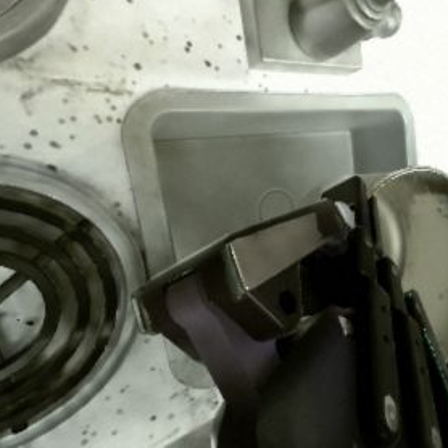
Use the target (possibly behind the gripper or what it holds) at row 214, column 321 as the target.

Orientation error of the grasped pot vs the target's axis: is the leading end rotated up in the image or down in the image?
Up
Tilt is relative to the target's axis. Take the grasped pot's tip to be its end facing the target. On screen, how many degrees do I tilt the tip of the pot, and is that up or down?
3.0°, down
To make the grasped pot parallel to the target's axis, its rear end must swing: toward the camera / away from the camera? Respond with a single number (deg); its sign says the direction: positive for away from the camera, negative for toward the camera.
0.8
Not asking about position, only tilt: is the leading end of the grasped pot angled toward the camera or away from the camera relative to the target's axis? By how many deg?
Away, 0.8 degrees
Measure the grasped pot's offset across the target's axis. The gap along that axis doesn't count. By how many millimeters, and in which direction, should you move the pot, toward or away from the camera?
10.5 mm away from the camera
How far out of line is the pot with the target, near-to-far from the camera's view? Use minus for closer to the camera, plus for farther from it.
-10.5 mm
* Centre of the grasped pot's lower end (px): [340, 263]
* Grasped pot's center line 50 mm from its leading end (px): [398, 283]
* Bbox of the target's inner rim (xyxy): [146, 108, 416, 373]
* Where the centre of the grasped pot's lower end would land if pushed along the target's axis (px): [304, 254]
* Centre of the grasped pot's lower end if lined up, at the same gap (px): [359, 218]
